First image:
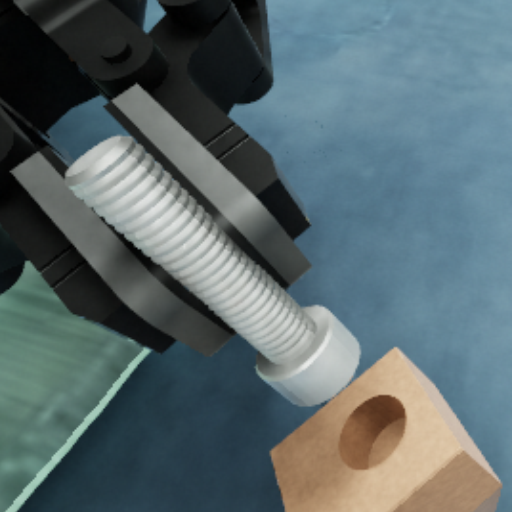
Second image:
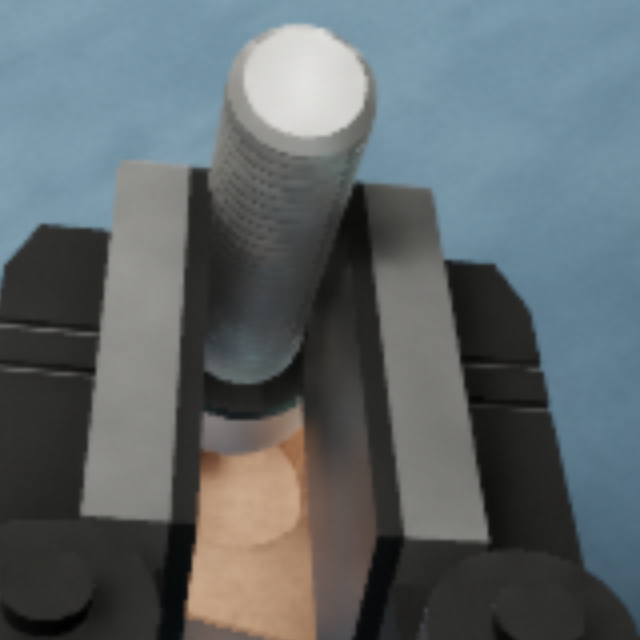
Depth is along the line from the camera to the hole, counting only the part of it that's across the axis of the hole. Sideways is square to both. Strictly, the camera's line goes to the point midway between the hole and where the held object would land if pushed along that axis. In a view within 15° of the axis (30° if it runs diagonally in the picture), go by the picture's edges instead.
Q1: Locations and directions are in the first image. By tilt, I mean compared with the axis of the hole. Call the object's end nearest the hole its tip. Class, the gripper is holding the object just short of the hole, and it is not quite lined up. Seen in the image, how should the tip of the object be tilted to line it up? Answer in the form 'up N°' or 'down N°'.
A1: up 3°
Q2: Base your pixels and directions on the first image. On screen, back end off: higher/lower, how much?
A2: Higher, 3°
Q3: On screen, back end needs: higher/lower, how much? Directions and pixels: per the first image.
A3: Lower, 3°
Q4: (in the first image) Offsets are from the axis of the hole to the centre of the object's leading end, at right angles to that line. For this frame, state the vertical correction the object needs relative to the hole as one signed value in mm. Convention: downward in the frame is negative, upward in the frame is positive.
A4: -4 mm
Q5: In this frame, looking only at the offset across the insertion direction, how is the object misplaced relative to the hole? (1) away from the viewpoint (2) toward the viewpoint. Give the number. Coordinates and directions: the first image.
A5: 2
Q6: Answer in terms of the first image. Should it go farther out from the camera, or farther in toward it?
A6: Farther out from the camera, 2 mm.
